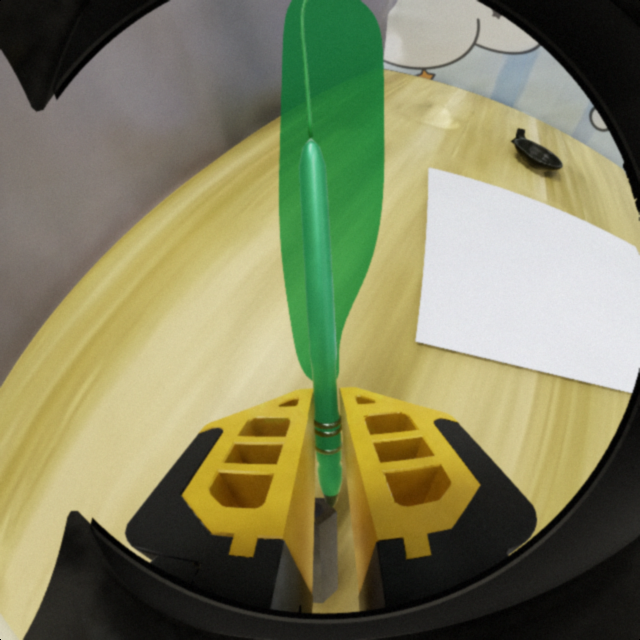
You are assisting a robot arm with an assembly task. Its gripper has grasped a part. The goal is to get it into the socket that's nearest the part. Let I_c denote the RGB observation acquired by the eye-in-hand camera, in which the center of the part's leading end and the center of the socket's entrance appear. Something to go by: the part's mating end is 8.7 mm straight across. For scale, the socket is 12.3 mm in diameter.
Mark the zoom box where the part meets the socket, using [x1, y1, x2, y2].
[260, 430, 390, 560]
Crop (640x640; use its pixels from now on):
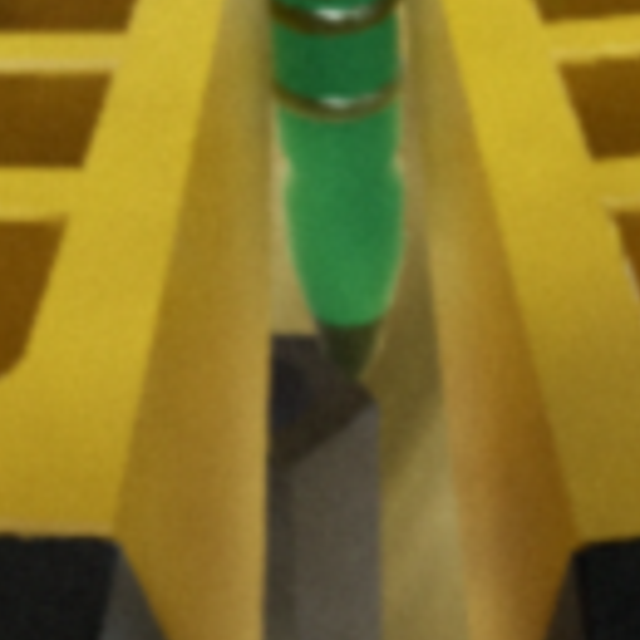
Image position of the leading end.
(353, 376)
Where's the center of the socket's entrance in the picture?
(236, 394)
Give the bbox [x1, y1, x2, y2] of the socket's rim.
[160, 353, 314, 437]
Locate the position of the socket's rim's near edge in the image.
(235, 438)
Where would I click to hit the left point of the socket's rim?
(158, 394)
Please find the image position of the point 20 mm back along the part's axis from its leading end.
(342, 187)
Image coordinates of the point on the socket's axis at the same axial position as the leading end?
(235, 362)
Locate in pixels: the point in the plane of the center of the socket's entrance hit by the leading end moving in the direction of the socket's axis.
(354, 408)
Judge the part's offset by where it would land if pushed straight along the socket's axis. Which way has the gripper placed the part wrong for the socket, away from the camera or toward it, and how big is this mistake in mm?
Toward the camera, 3 mm.
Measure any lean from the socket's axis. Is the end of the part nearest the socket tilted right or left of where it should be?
right
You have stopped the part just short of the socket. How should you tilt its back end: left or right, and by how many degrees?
Right, 2°
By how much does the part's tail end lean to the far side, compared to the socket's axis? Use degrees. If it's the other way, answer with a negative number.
-11
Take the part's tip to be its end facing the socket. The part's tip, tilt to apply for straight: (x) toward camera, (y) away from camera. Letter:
x
